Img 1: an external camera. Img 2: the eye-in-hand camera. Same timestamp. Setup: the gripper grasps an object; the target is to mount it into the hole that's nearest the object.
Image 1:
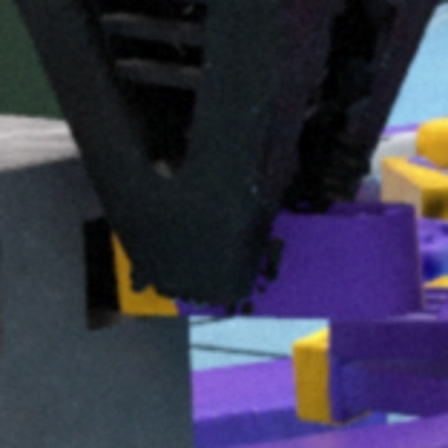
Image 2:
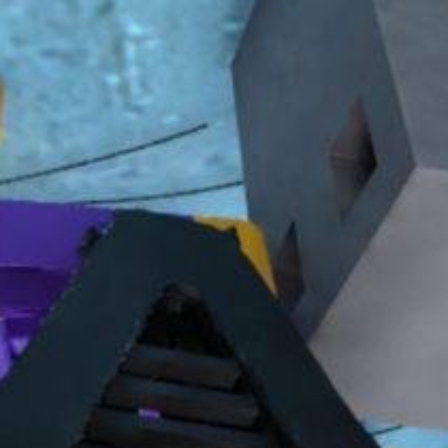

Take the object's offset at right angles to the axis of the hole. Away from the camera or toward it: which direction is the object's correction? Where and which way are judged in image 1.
Away from the camera.
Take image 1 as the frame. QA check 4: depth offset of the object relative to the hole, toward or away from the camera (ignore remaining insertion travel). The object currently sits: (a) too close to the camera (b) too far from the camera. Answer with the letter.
a
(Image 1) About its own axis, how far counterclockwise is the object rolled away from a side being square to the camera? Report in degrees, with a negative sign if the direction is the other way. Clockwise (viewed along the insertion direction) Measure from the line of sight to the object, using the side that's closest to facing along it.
+10
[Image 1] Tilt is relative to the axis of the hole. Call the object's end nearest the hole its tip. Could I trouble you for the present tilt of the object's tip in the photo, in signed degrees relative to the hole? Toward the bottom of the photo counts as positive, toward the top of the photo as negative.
+4°
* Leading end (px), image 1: (127, 256)
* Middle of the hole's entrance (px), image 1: (119, 268)
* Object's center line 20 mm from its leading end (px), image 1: (264, 259)
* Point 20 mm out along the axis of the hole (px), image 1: (257, 284)
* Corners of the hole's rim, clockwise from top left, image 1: (83, 220), (151, 206), (155, 315), (87, 331)
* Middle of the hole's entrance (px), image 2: (285, 278)
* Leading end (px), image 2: (268, 276)
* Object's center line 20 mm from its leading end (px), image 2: (122, 264)
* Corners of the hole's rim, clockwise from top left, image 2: (294, 218), (305, 291), (277, 339), (268, 267)
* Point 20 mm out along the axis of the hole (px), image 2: (142, 258)
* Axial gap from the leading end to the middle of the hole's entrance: 0.0034 m
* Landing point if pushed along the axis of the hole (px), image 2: (293, 280)
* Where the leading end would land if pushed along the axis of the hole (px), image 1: (104, 254)
